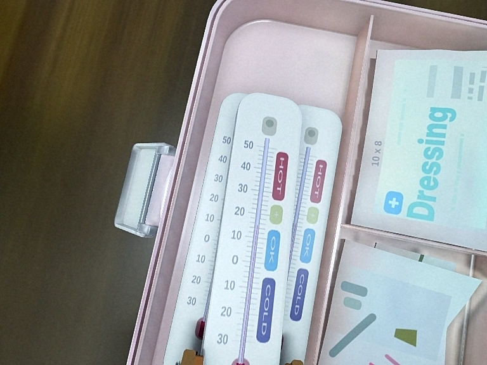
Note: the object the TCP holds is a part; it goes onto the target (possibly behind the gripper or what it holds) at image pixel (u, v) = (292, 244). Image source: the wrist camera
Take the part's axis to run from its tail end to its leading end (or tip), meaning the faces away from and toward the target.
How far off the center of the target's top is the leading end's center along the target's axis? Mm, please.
Hard to tell when looking along the axis: roughly 6 to 22 mm. A look from the side would help.

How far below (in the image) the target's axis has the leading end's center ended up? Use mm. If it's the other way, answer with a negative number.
1.5

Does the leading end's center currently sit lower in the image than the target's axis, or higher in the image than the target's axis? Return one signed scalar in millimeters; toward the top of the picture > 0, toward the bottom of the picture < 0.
-1.5

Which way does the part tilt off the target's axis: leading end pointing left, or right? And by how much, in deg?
Left, 7°

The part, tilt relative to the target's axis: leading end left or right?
Left

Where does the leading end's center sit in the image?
(250, 250)

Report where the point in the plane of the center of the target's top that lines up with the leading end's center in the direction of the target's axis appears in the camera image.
(249, 247)

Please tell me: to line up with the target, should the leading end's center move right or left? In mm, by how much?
Right, 20.6 mm

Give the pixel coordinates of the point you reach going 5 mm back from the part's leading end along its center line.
(252, 250)

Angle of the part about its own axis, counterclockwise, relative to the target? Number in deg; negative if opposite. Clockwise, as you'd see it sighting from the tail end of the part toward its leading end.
3

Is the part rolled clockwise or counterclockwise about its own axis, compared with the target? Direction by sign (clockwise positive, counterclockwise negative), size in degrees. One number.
-3

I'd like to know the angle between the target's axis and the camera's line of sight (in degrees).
11°

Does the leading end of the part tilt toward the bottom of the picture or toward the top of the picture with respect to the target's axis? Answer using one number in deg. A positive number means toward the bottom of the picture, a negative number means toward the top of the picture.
5

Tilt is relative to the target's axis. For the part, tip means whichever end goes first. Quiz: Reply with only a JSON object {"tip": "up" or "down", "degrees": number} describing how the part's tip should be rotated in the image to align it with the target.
{"tip": "up", "degrees": 5}
